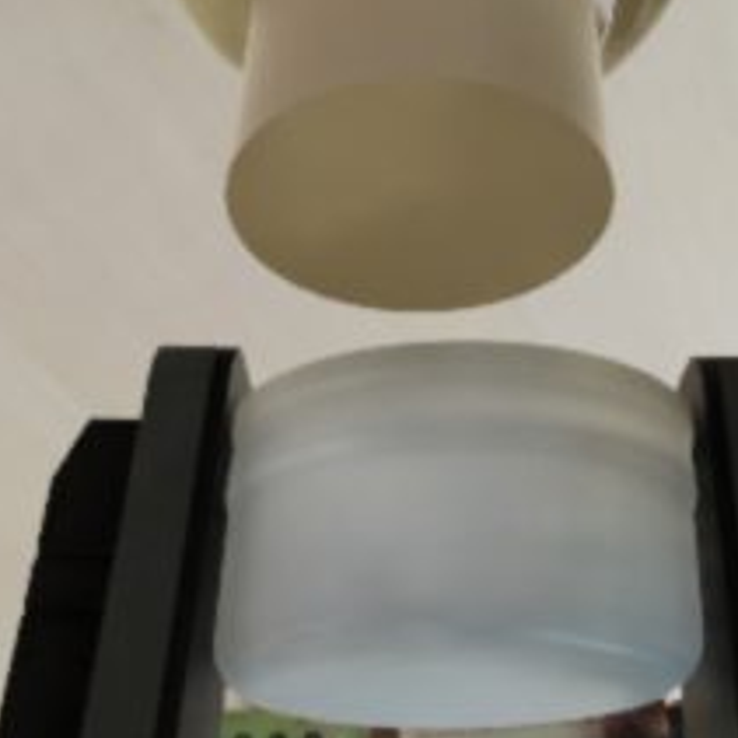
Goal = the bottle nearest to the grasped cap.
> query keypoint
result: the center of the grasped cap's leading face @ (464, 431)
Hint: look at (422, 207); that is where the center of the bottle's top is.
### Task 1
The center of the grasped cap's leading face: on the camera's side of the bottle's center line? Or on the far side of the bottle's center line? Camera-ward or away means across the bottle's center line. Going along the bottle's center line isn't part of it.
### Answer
Far side

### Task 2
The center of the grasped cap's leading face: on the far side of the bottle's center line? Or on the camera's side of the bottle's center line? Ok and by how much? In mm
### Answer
Far side, 13.1 mm

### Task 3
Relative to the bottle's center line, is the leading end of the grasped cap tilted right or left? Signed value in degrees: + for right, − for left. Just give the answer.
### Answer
+1

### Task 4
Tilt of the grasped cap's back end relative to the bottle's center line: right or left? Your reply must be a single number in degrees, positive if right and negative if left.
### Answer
-1

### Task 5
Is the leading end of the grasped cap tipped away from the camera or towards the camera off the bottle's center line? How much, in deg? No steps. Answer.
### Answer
Towards, 8 deg

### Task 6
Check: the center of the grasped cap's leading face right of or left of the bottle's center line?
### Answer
Right
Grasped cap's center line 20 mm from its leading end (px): (461, 676)
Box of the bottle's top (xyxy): [224, 76, 615, 313]
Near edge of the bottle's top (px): (420, 75)
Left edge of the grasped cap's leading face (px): (233, 432)
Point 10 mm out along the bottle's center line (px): (420, 301)
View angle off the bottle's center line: 53 deg

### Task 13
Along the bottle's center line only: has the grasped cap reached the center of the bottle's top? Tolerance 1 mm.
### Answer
No
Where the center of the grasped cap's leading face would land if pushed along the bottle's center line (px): (463, 287)
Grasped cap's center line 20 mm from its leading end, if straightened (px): (466, 667)
